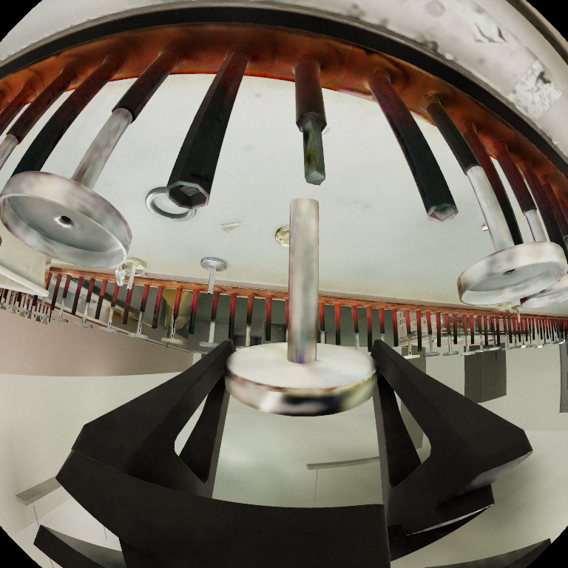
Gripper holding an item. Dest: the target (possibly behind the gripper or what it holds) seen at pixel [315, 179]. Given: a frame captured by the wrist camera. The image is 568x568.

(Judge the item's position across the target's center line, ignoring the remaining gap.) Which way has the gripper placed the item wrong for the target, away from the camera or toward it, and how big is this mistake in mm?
Away from the camera, 6 mm.
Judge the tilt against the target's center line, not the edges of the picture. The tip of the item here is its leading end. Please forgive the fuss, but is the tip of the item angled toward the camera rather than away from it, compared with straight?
Yes
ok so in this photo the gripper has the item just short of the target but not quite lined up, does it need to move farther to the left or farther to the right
farther to the right
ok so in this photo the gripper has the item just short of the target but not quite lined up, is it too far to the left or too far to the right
too far to the left
